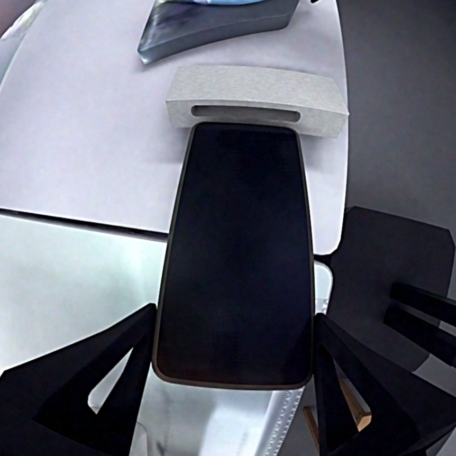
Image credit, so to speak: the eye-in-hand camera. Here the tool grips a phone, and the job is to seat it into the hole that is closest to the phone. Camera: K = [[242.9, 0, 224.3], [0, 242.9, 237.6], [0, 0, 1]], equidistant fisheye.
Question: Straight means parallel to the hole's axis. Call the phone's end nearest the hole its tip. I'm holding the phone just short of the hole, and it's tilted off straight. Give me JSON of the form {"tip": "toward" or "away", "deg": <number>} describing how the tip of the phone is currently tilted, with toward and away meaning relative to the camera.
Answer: {"tip": "away", "deg": 3}
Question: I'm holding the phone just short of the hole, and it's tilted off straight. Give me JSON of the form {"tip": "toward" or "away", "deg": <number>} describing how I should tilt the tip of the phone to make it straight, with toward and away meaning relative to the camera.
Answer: {"tip": "toward", "deg": 3}
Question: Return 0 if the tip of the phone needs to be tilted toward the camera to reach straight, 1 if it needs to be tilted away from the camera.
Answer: 0
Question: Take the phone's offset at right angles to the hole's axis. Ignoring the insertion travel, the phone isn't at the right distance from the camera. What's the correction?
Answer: Bring it closer to the camera.
